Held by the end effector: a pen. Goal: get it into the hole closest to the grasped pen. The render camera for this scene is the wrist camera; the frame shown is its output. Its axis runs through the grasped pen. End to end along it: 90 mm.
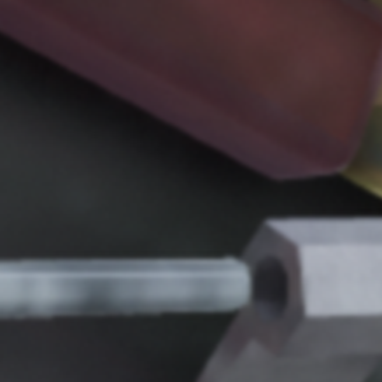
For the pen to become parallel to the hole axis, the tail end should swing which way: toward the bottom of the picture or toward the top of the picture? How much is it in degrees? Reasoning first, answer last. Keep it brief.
Leading end at (239, 284)
30 mm back along its center line: (20, 289)
If it were straight, that would be at (19, 290)
The difference has a component of 1.8 px toward the top of the picture
At about 8.52 px/mm, that's 1.8 / 8.52 = 0.2 mm
Its tail end leans asin(0.2 / 30) = 0° that way
Answer: 0°
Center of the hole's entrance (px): (270, 289)
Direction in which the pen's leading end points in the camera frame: [0.77, -0.01, 0.64]
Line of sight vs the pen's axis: 58°
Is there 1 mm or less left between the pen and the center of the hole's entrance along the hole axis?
No
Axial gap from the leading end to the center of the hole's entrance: 6.5 mm
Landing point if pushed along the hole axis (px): (282, 282)
